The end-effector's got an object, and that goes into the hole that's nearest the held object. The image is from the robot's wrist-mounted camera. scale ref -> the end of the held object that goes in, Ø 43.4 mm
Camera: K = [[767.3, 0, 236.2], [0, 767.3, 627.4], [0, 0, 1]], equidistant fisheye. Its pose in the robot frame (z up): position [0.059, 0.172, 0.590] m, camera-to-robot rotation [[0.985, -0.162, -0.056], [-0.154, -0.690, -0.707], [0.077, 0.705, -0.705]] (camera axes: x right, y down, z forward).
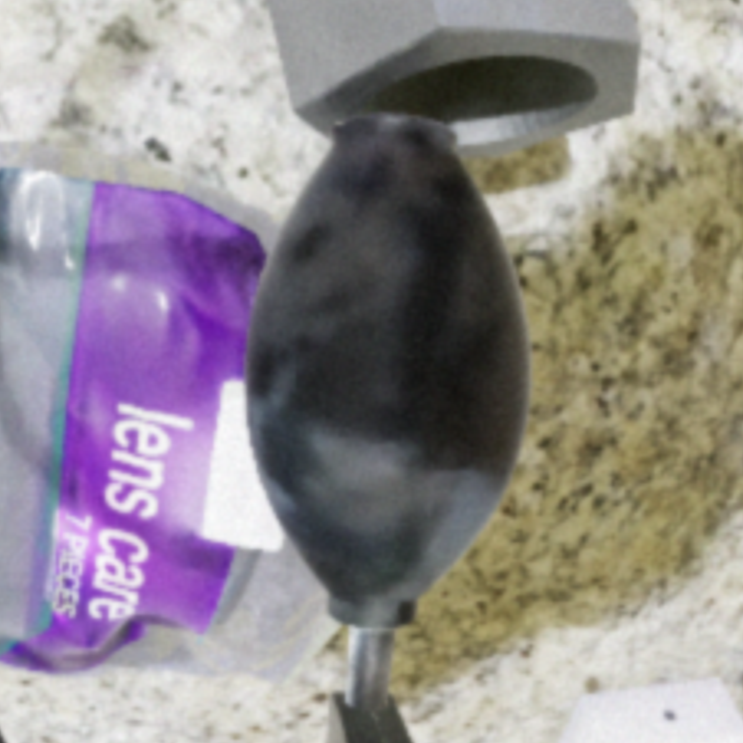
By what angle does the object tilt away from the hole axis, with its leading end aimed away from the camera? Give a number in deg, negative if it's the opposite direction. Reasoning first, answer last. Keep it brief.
If it were straight, the object would be seen about 70° from end-on
It's seen about 73° from end-on
Its back end leans 73 - 70 = 3° away from the camera, so its leading end points towards the camera
Answer: -3
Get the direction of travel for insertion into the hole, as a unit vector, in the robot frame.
[0.00, 0.86, -0.51]
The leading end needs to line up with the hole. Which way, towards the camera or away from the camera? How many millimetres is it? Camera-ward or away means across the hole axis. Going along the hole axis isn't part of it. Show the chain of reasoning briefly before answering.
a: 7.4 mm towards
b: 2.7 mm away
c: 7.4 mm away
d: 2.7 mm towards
Leading end at (393, 131), hole at (479, 106)
Gap along the axis ≈ 5.1 mm
Pushed straight in, it lands at (387, 107)
Its miss has a component of 13.6 px towards the camera
Scale that way ≈ 1.83 px/mm
Offset = 13.6 / 1.83 = 7.4 mm
Answer: c
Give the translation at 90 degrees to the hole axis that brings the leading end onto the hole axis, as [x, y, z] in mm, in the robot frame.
[18.8, -0.8, -1.4]
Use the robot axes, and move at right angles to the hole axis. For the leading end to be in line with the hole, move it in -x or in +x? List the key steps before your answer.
Move right ≈ 17.3 mm, along [0.95, 0.16, 0.27]
Move away from the camera ≈ 7.4 mm, along [0.31, -0.49, -0.82]
x: 17.3 × 0.95 + 7.4 × 0.31 = 18.7 mm
Answer: +x
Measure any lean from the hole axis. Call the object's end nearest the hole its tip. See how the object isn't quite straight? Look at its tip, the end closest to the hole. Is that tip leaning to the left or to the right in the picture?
Right
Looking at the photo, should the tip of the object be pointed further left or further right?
It should be pointed further left.
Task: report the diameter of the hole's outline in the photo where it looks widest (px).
241
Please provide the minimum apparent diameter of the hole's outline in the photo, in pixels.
84
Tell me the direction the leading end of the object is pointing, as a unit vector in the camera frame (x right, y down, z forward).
[0.01, -0.94, -0.34]
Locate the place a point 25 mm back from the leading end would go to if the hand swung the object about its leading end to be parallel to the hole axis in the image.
(419, 253)
